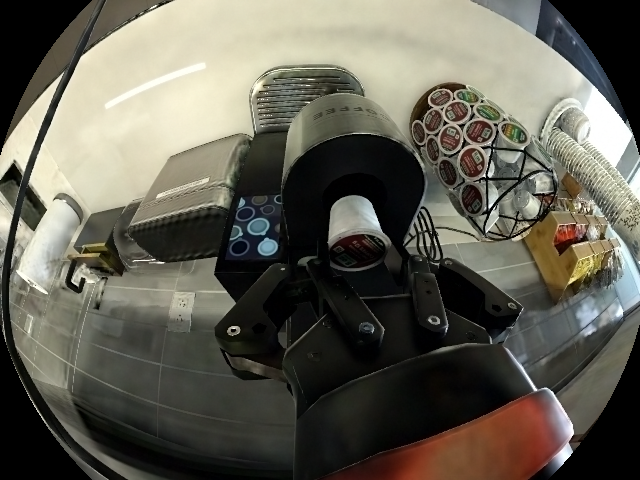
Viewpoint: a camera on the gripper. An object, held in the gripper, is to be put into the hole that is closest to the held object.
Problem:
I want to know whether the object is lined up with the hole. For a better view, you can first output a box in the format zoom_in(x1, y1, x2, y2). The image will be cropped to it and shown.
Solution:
zoom_in(290, 140, 430, 280)
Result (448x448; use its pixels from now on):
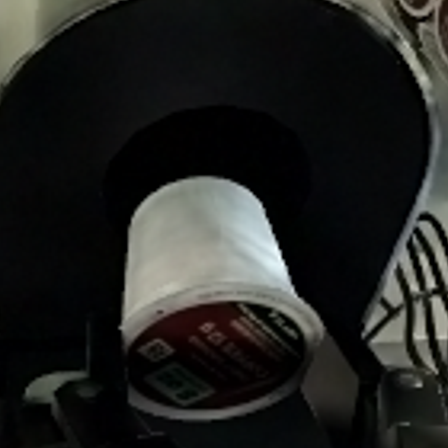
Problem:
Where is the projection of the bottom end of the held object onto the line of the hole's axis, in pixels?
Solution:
(209, 198)
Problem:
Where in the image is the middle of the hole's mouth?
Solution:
(208, 190)
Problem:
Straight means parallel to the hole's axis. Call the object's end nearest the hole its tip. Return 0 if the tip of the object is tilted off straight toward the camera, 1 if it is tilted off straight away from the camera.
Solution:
1
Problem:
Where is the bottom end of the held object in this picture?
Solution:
(196, 225)
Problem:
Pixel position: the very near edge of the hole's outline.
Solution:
(190, 106)
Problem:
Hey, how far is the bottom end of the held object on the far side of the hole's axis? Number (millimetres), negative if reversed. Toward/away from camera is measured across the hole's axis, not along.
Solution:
9.0
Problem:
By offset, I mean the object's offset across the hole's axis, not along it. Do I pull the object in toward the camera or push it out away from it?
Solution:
Pull it in toward the camera, 9.0 mm.
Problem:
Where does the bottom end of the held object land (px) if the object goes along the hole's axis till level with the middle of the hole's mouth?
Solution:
(195, 217)
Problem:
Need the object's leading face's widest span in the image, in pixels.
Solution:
132
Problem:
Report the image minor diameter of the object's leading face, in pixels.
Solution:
95
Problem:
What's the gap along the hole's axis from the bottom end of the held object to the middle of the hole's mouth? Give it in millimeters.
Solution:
2.7 mm
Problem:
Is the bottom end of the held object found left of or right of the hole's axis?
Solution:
Left
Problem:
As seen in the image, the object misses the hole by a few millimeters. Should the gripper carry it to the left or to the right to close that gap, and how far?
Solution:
To the right, 4.8 mm
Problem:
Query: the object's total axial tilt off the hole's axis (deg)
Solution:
4
